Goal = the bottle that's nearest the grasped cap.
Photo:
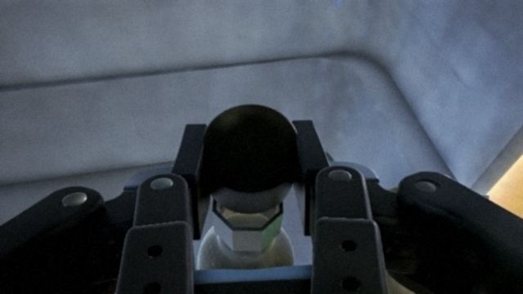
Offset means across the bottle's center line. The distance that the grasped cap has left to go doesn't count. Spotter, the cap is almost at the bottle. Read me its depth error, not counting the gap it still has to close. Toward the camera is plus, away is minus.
-8 mm
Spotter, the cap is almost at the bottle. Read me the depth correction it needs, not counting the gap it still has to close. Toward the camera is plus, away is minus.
+8 mm
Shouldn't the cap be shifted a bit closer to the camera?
Yes
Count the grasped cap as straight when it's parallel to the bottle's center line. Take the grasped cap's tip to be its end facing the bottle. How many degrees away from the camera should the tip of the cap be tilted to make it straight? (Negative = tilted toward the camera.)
-7°
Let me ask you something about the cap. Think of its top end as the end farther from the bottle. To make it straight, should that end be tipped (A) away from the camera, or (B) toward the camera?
A
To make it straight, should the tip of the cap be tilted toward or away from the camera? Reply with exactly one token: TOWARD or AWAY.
TOWARD
